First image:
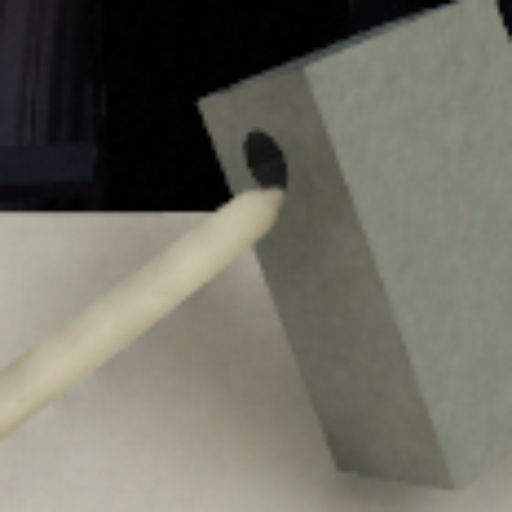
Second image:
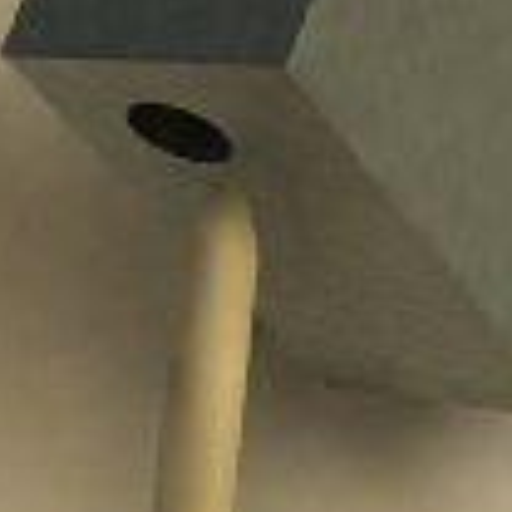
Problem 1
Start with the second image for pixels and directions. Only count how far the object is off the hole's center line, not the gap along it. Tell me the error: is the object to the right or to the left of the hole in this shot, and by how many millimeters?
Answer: To the right, 4.7 millimeters

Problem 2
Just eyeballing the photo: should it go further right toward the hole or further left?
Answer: It should go further left.

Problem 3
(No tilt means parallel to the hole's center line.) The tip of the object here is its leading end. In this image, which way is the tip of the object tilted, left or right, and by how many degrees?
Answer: Left, 13.7 degrees

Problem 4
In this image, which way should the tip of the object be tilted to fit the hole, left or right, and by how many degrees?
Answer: Right, 13.7 degrees

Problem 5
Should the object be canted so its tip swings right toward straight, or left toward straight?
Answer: Right

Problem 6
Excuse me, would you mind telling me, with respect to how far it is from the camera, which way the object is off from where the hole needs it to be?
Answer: Too far from the camera
